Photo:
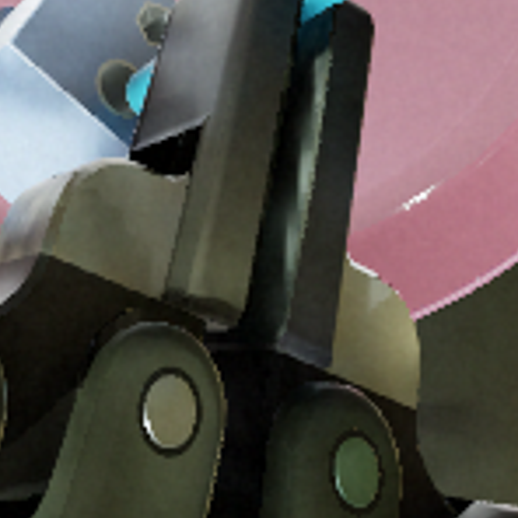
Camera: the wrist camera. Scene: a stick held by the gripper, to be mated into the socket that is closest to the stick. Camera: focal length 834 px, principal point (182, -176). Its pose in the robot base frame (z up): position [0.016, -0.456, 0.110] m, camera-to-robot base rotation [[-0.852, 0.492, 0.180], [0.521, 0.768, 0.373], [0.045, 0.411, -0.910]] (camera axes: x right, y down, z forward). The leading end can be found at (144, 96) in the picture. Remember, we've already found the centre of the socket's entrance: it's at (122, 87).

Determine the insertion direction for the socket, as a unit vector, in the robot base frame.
[0.87, 0.36, -0.33]
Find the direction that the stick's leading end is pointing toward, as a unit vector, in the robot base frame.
[0.84, 0.39, -0.39]
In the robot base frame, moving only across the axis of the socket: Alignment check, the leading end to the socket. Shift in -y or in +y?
-y
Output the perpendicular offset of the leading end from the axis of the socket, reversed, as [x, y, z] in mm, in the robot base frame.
[0.2, -2.3, -1.9]
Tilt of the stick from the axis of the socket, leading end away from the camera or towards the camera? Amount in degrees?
4 degrees away
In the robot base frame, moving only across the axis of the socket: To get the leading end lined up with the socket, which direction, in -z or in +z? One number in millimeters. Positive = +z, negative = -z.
-1.9
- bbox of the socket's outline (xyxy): [100, 63, 143, 112]
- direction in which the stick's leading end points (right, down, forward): [-0.53, 0.55, 0.65]
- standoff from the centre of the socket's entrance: 3.7 mm
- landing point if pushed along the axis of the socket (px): (131, 105)
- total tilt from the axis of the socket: 4 degrees
